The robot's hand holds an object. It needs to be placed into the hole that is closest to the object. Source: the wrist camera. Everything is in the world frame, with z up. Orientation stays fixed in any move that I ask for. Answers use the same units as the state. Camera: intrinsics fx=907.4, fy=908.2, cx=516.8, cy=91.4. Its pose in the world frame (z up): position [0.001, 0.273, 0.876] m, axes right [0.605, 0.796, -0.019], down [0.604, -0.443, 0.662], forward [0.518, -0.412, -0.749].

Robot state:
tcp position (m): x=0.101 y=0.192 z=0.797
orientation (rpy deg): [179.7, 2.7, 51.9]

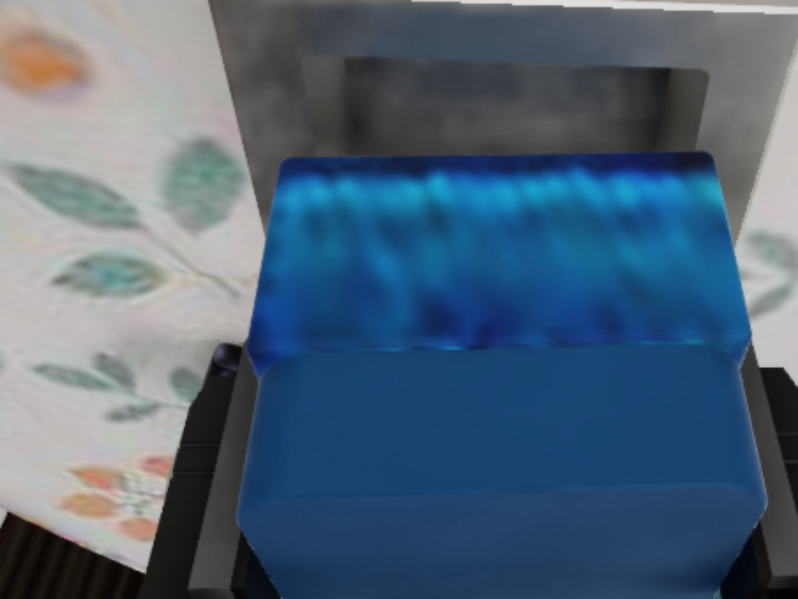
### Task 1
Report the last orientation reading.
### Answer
[179.7, 2.7, 51.9]
